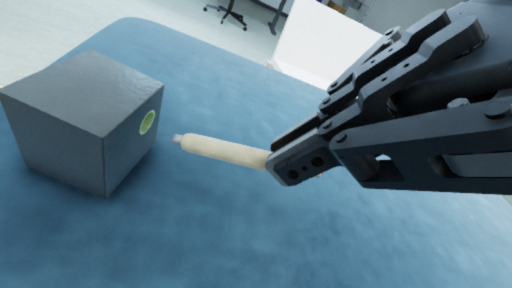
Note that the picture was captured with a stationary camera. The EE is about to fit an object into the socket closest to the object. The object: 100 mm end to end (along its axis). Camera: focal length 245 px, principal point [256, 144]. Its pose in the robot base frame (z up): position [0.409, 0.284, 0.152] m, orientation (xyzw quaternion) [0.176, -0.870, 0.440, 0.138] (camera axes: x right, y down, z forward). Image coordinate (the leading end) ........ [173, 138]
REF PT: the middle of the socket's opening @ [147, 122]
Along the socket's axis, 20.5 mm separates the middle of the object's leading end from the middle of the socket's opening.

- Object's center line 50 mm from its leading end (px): [246, 155]
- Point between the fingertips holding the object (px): [286, 159]
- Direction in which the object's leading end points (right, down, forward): [-0.97, -0.22, 0.10]
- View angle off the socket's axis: 71°
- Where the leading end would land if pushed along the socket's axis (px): [144, 124]
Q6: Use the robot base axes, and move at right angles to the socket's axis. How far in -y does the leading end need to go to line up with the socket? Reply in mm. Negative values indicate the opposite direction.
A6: 3.8
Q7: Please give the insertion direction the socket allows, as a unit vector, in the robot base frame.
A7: [1.00, 0.00, 0.00]
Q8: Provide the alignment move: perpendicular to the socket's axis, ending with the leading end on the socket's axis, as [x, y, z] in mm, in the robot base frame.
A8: [0.0, -3.8, -0.1]
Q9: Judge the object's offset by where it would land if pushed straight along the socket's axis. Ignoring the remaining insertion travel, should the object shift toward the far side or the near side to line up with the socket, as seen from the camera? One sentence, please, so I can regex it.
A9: It should shift toward the far side.
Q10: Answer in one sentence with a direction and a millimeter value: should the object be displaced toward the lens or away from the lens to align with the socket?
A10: It should be displaced 2.9 mm away from the lens.
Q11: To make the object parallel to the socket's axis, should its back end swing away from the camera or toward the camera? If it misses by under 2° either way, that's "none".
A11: Away
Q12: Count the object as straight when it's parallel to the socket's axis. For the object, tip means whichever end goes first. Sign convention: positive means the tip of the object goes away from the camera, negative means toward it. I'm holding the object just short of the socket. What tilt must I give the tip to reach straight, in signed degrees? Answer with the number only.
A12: -12
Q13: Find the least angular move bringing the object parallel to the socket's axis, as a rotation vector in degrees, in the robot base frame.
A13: [0, -16, 2]
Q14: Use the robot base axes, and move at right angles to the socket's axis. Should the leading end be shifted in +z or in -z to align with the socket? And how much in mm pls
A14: -z, 0.1 mm
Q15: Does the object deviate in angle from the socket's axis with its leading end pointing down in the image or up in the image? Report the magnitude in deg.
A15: Down, 11°
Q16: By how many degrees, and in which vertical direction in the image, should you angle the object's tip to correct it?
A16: 11° up
